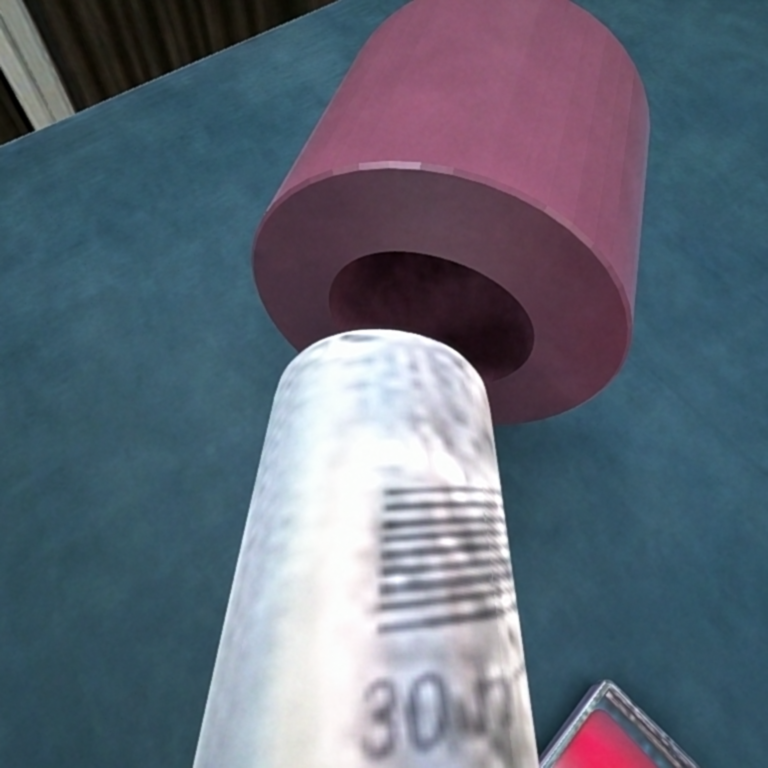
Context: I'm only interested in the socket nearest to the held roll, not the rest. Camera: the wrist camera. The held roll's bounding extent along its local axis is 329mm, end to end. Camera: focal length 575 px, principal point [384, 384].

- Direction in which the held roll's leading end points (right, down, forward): [0.03, -0.75, 0.66]

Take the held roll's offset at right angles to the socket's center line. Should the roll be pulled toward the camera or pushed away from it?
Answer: pulled

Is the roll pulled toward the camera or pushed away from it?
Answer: pushed
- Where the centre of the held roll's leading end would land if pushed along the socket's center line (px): [407, 325]
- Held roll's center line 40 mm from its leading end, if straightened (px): [297, 641]
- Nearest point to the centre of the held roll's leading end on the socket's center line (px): [403, 401]

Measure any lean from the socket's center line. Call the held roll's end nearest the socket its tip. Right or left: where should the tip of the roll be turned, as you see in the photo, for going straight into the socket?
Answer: right

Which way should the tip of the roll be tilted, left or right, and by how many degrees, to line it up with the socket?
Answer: Right, 13 degrees
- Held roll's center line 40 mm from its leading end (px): [371, 643]
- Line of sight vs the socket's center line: 53 deg
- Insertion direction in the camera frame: [0.29, -0.81, 0.50]
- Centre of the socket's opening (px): [427, 327]
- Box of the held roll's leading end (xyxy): [280, 325, 484, 454]

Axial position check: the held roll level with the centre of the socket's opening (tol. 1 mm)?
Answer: No

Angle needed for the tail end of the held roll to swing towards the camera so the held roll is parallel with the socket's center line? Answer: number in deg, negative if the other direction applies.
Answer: -12
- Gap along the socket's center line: 16.2 mm

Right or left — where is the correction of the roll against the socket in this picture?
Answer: Right

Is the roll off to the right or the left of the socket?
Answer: It's off to the left.
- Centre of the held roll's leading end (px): [381, 397]
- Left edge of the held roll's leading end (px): [280, 382]
